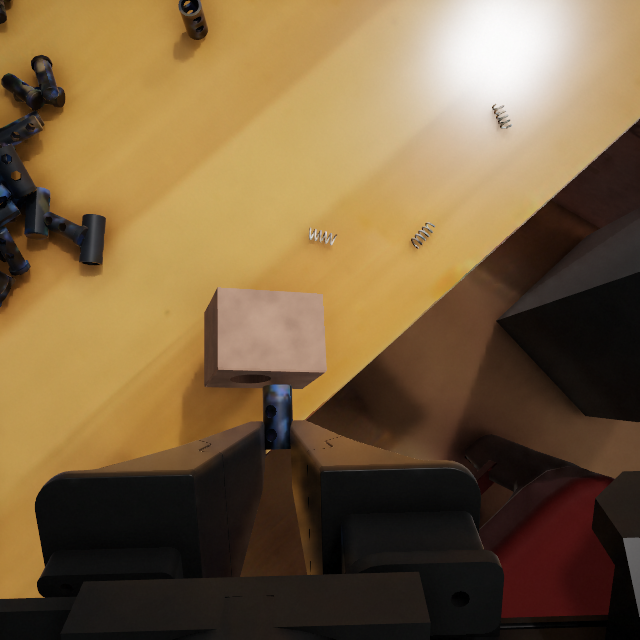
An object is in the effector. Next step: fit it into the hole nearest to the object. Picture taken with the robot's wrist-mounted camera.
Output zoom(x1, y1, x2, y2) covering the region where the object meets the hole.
zoom(190, 330, 360, 500)
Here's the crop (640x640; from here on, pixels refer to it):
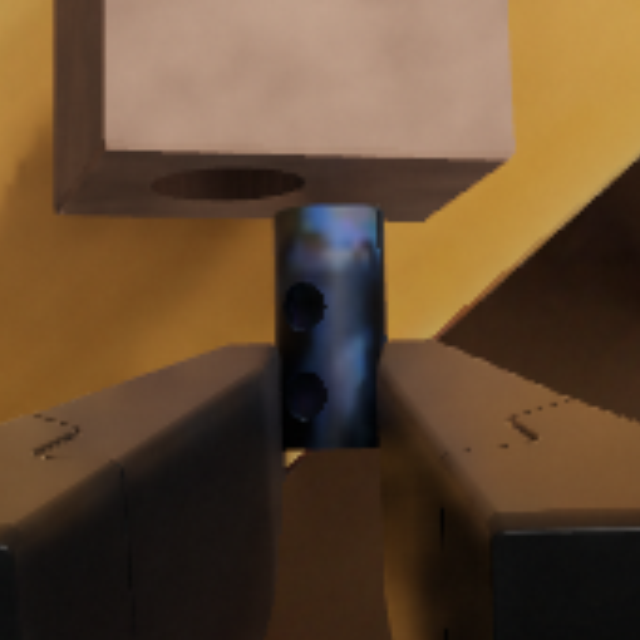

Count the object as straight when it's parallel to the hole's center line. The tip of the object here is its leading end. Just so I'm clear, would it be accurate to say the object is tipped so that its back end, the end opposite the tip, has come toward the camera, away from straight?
No

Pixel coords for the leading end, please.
[328, 208]

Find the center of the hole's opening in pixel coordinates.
[227, 184]

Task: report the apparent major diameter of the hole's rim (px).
154 px

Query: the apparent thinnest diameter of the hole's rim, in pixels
33 px

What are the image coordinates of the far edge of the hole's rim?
[229, 201]

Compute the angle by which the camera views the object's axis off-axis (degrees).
85°

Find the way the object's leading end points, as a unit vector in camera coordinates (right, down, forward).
[-0.03, -0.98, 0.18]

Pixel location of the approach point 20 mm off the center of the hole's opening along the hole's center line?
[232, 448]

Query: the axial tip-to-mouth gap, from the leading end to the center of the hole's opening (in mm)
2.3 mm

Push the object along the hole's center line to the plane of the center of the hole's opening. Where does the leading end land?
[327, 179]
